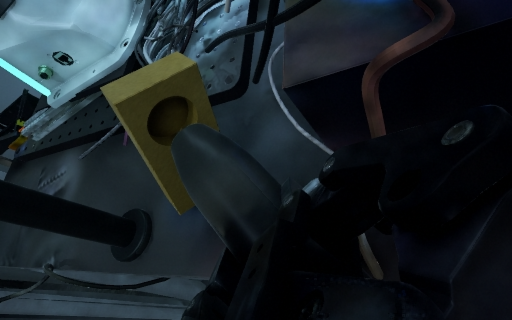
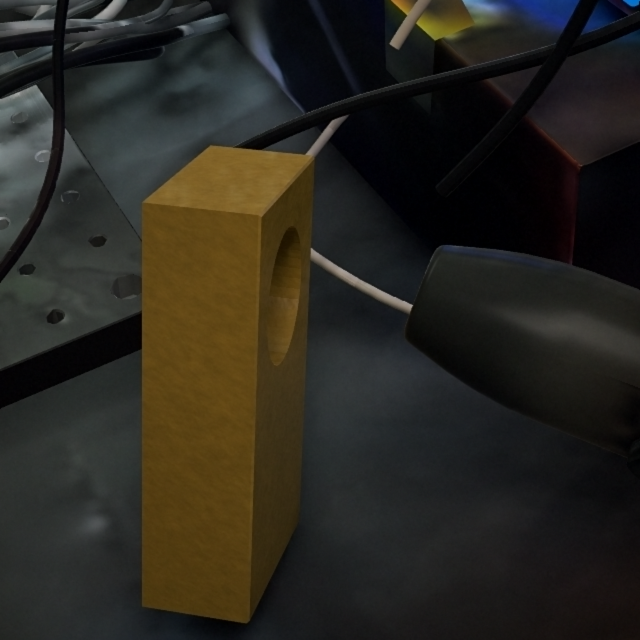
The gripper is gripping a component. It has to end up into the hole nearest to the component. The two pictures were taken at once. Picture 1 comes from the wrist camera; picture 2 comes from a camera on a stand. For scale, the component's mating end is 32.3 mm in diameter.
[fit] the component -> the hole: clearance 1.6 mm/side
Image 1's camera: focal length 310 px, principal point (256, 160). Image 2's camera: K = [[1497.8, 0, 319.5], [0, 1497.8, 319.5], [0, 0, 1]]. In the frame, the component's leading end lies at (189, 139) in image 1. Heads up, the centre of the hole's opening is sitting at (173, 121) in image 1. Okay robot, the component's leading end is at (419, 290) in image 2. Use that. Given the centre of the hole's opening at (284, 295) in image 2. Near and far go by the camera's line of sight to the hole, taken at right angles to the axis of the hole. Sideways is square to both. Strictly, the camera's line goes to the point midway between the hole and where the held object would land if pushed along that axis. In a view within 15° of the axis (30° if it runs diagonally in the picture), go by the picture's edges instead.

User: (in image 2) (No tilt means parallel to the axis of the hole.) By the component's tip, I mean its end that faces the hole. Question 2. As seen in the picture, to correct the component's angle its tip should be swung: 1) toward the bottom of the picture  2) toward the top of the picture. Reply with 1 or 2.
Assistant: 1
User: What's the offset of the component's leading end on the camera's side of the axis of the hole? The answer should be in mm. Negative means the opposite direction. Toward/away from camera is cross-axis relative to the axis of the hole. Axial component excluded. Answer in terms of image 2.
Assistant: 6
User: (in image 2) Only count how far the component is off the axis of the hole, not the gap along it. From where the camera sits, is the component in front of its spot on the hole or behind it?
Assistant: in front
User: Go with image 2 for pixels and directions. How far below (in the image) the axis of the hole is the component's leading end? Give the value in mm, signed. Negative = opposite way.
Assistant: -5
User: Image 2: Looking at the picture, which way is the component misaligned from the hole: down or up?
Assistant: Up
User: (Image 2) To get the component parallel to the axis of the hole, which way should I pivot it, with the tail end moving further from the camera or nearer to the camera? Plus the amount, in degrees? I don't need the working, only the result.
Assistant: Nearer, 5.6°
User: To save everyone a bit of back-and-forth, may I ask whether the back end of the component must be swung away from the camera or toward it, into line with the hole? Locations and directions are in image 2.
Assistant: Toward
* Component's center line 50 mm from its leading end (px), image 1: (242, 201)
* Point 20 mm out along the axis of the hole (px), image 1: (187, 134)
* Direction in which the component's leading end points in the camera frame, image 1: [-0.63, -0.65, 0.44]
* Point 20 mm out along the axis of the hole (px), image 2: (362, 305)
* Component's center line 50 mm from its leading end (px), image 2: (612, 365)
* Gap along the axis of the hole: 35 mm
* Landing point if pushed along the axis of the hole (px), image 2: (282, 274)
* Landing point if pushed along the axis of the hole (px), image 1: (164, 116)
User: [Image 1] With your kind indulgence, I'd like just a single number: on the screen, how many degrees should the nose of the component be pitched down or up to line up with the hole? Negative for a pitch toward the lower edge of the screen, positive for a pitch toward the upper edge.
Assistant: -4.9°
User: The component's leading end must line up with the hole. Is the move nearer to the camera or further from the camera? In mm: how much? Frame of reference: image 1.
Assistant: Further, 8 mm
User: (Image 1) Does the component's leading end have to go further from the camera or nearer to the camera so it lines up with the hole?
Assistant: Further
